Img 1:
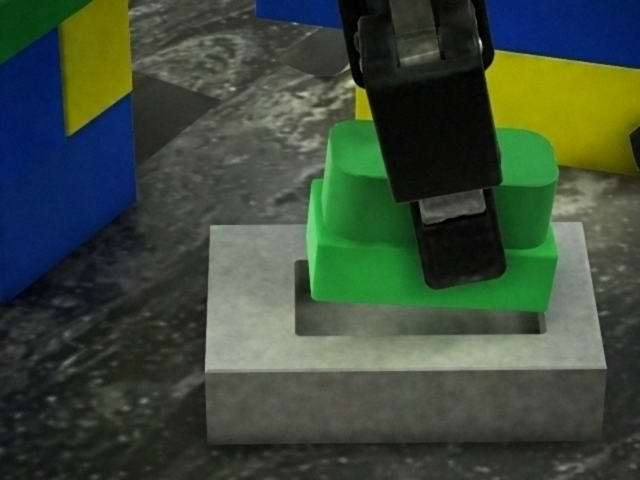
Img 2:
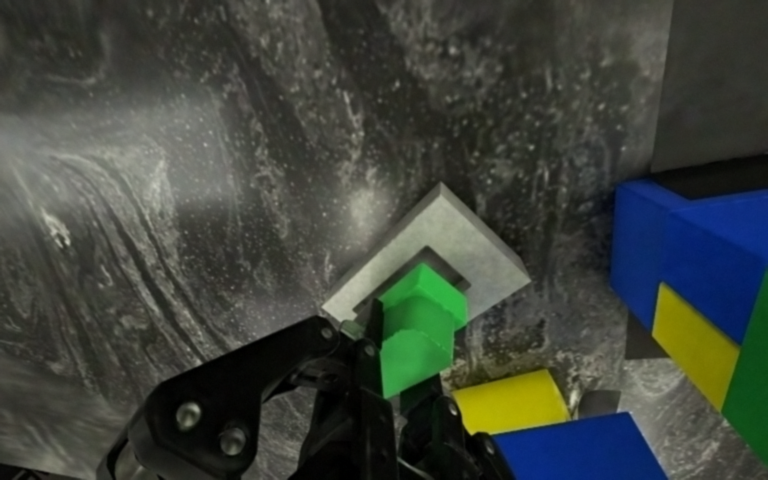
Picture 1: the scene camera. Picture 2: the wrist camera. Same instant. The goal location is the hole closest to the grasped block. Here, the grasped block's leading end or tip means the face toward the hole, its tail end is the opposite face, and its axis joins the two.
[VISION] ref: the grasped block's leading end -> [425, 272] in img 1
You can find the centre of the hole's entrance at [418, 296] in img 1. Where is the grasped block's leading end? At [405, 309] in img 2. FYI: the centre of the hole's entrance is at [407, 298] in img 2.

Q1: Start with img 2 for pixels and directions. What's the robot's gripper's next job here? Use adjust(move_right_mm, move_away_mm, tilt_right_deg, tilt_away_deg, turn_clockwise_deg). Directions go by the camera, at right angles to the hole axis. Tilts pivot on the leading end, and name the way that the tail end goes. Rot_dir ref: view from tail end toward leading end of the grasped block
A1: adjust(0.0, -2.2, 3, -5, 2)
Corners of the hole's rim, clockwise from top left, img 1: [294, 259], [536, 257], [547, 334], [295, 336]
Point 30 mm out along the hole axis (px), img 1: [420, 204]
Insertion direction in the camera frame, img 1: [0.00, 0.82, 0.58]
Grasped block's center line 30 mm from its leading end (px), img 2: [395, 353]
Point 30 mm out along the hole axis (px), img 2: [401, 336]
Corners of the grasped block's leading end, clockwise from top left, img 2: [354, 318], [422, 261], [467, 297], [392, 346]
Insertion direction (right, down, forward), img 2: [0.18, -0.44, 0.88]
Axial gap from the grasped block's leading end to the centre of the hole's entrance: 6.9 mm
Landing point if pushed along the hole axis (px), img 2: [407, 301]
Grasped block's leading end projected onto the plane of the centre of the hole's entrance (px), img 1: [424, 293]

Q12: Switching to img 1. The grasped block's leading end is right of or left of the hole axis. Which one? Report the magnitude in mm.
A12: Right, 1.8 mm

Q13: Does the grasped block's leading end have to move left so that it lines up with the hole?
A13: Yes
